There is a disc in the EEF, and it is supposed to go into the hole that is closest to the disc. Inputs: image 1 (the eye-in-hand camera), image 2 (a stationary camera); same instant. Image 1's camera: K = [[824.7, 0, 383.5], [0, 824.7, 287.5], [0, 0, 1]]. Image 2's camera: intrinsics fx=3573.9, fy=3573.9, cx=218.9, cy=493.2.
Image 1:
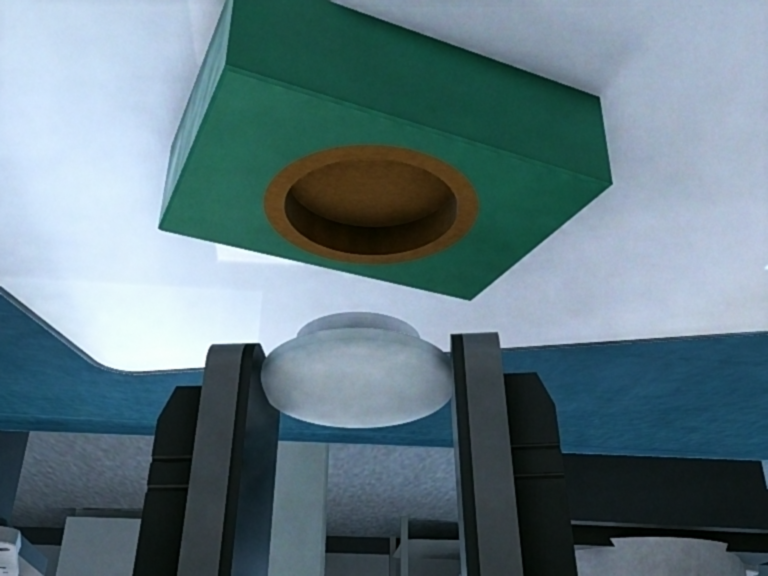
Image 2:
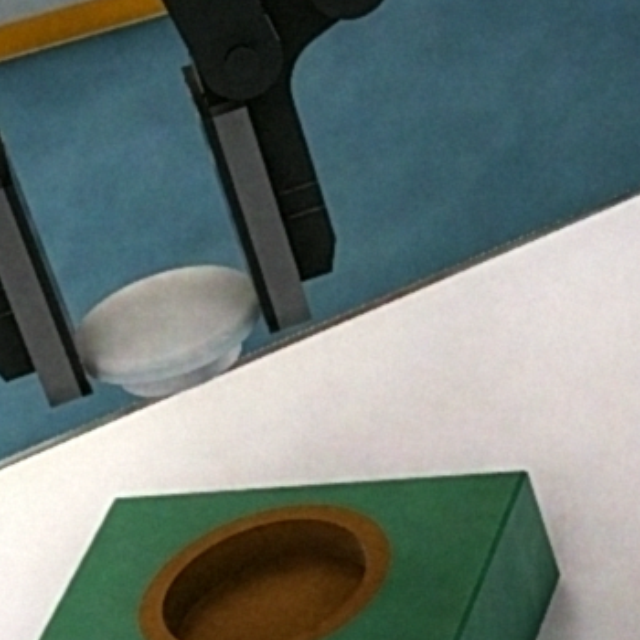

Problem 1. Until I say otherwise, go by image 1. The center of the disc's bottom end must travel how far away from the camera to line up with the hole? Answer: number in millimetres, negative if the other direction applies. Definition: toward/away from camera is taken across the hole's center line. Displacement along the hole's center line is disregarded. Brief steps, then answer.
Image 1: leading end at (358, 342), hole at (371, 211)
Image 2: leading end at (180, 361), hole at (263, 584)
Let g be the gap along the axis, d the offset away from image 1's camera, and s the offset to the right in image 1
s ≈ -1.7 mm
In image 1 it looks 20.1 mm out along the axis: 0.83 g + 0.55 d = 20.1
In image 2 it looks 35.8 mm out along the axis: 0.83 g - 0.55 d - 0.06 s = 35.8
Solving: g = 33.6 mm, d = -14.2 mm
=> 14.2
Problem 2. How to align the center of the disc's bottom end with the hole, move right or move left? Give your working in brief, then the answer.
Leading end at (358, 342), hole at (371, 211)
Gap along the axis ≈ 33.4 mm
Pushed straight in, it lands at (362, 165)
Its miss has a component of 9.4 px left
Scale that way ≈ 5.54 px/mm
Offset = 9.4 / 5.54 = 1.7 mm
=> right
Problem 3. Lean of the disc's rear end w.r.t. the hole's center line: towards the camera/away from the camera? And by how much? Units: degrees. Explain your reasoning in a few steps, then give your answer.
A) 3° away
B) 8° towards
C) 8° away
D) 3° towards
If it were straight, the disc would be seen about 66° from end-on
It's seen about 63° from end-on
Its rear end leans 66 - 63 = 3° towards the camera, so its leading end points away from the camera
=> D
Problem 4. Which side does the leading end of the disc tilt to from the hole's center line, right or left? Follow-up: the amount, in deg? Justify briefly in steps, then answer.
Leading end at (358, 342)
10 mm back along its center line: (357, 402)
If it were straight, that would be at (356, 403)
The difference has a component of 0.9 px right
At about 6.77 px/mm, that's 0.9 / 6.77 = 0.1 mm
Its rear end leans asin(0.1 / 10) = 1° that way, so its leading end points left
=> left, 1°
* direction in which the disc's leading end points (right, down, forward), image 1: [-0.01, -0.86, 0.52]
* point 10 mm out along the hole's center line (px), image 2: (244, 532)
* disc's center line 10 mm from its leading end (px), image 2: (160, 305)
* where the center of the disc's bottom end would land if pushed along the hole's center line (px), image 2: (245, 537)
